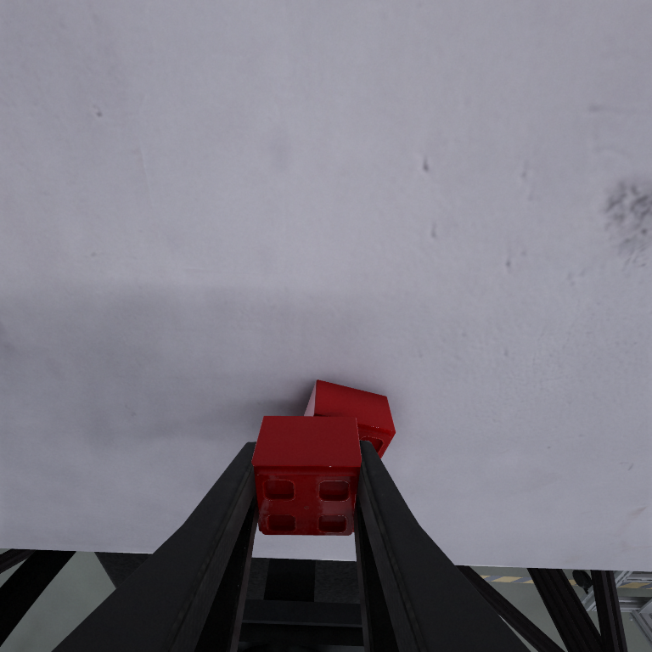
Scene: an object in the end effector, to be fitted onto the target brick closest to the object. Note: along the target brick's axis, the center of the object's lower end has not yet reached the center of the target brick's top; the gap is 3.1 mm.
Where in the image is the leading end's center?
(309, 449)

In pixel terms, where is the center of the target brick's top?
(343, 455)

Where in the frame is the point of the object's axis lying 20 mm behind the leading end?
(306, 504)

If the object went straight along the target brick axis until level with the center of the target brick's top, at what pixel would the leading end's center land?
(310, 441)

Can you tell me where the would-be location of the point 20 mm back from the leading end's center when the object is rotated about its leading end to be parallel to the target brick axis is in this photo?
(305, 505)

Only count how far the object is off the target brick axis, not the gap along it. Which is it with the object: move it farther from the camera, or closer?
Move it farther from the camera, 7 mm.

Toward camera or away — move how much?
7 mm away from the camera.

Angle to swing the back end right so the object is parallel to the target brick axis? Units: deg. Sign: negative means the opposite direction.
-0.9

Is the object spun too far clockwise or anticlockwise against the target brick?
anticlockwise

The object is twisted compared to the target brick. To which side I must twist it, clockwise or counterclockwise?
Clockwise
